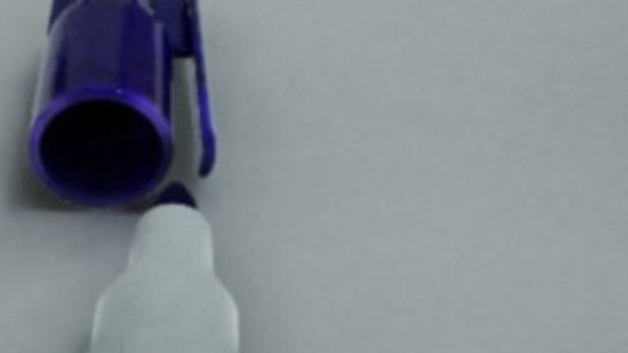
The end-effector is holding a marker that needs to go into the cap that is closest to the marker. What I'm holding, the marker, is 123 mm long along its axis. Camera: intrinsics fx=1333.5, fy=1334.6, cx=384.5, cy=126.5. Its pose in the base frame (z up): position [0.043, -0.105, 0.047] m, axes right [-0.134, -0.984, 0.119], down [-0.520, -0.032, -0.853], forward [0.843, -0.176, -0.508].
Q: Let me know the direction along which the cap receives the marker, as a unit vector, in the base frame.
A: [1.00, 0.00, 0.00]
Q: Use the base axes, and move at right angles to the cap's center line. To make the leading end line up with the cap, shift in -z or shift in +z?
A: -z
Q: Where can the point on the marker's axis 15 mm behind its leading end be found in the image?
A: x=169, y=285
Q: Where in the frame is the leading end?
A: x=176, y=186
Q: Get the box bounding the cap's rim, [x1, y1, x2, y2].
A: [39, 99, 162, 201]
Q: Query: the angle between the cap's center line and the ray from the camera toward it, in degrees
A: 33
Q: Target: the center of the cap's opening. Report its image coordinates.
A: x=101, y=151
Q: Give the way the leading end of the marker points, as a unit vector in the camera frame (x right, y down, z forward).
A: [-0.09, -0.56, 0.82]
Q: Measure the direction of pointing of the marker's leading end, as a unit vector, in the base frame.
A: [1.00, -0.04, 0.05]
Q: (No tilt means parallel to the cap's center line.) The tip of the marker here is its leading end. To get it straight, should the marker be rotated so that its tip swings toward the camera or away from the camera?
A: Away from the camera
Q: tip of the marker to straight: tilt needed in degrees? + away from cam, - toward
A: +3°
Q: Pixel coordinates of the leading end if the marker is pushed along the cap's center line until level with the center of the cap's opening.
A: x=176, y=122
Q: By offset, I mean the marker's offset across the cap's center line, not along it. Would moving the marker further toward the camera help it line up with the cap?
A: No
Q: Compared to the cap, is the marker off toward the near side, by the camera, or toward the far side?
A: Toward the near side, 4.1 mm.
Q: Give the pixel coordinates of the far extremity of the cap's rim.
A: x=100, y=201
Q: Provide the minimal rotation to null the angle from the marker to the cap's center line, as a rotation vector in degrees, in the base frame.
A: [0, 3, 2]
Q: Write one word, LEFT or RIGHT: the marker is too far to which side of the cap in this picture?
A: RIGHT
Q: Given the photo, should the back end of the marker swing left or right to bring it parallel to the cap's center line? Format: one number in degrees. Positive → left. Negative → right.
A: -2
